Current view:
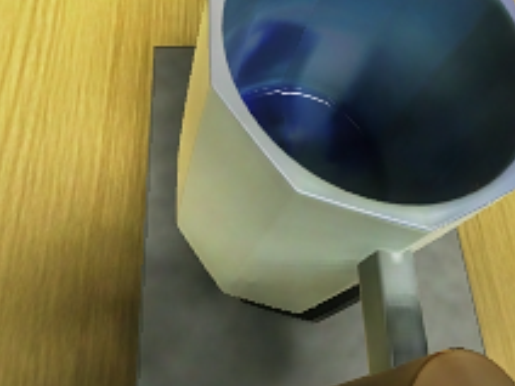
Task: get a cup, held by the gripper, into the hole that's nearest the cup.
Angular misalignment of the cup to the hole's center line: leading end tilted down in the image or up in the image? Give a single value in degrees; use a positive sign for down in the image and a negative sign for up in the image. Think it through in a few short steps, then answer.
Leading end at [286, 181]
50 mm back along its center line: [322, 126]
If it were straight, that would be at [314, 145]
The difference has a component of 20.1 px up in the image
At about 3.43 px/mm, that's 20.1 / 3.43 = 5.9 mm
Its rear end leans asin(5.9 / 50) = 7° that way, so its leading end points down in the image
Answer: 7
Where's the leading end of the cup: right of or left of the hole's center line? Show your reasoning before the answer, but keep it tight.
Leading end at [286, 181], hole at [305, 188]
Gap along the axis ≈ 13.3 mm
Pushed straight in, it lands at [280, 188]
Its miss has a component of 24.8 px left
Scale that way ≈ 2.54 px/mm
Offset = 24.8 / 2.54 = 9.8 mm
Answer: Left
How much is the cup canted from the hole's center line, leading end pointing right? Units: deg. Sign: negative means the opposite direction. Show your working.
Leading end at [286, 181]
50 mm back along its center line: [322, 126]
If it were straight, that would be at [314, 145]
The difference has a component of 8.5 px right
At about 3.29 px/mm, that's 8.5 / 3.29 = 2.6 mm
Its rear end leans asin(2.6 / 50) = 3° that way, so its leading end points left
Answer: -3
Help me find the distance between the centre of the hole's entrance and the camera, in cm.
23.5 cm
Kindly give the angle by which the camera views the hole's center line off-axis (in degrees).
15°
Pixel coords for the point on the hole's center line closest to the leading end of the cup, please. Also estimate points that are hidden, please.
[312, 181]
